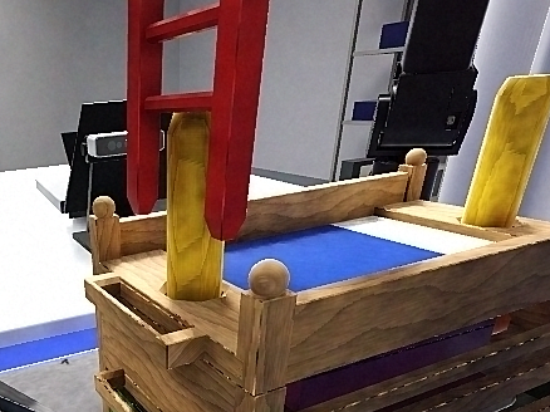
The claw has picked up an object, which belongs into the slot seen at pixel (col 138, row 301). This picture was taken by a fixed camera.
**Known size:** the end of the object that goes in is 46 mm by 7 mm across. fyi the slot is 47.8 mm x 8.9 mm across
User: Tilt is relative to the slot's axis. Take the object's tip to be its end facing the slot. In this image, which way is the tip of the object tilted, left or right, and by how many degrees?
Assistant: Left, 3 degrees
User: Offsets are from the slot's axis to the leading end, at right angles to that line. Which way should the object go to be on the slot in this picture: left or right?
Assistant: left
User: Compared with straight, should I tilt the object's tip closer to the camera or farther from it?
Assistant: Farther from the camera.
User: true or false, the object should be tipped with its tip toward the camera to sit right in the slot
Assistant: false
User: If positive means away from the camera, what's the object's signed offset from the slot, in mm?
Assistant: -14 mm
